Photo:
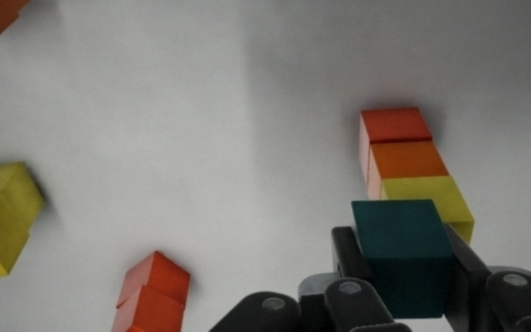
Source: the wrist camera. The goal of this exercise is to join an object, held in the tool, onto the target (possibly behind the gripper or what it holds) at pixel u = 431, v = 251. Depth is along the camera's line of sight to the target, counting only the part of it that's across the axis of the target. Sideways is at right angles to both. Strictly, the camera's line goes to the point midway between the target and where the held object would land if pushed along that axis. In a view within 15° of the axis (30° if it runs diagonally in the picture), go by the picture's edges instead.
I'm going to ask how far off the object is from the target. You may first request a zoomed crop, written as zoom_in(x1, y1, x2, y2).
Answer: zoom_in(190, 2, 520, 332)
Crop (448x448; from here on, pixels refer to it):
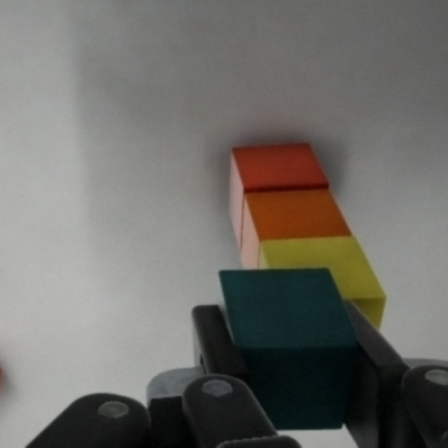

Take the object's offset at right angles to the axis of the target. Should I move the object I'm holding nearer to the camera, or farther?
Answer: I should move it farther.

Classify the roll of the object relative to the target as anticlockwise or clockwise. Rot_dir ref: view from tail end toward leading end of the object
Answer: clockwise

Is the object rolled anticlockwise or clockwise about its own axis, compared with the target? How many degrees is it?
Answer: 2° clockwise

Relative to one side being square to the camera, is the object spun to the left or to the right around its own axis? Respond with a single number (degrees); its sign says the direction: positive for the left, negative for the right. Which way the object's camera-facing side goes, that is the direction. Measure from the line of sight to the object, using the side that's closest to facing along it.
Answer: -18
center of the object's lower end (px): (267, 310)
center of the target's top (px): (327, 338)
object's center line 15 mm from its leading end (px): (281, 355)
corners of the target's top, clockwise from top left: (279, 301), (388, 296), (372, 372), (271, 377)
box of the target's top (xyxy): [271, 296, 388, 377]
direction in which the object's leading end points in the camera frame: [-0.01, -0.56, 0.83]
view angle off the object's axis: 43°
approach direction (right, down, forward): [0.00, -0.57, 0.82]
